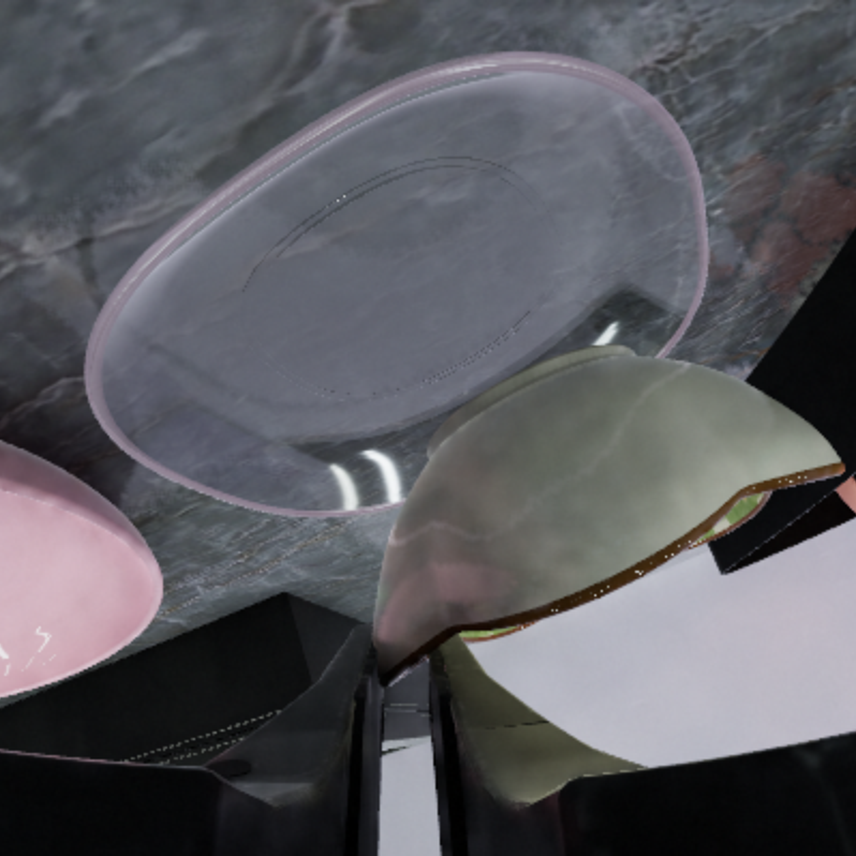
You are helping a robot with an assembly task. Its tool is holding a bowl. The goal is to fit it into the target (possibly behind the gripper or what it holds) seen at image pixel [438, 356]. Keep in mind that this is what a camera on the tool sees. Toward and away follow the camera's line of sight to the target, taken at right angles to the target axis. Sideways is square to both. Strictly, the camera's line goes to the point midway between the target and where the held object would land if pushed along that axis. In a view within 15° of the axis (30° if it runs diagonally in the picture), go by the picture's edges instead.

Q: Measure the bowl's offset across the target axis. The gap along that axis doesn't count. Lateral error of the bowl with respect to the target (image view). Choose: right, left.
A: Right

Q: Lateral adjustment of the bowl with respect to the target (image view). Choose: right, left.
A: Left

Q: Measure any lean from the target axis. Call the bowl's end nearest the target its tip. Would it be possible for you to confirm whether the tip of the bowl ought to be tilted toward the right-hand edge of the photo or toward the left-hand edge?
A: It ought to be tilted toward the right-hand edge.

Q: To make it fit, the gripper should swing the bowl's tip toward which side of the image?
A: Right

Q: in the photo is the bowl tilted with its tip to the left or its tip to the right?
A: left

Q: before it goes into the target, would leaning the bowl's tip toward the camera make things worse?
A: yes

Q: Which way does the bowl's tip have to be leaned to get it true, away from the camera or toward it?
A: Away
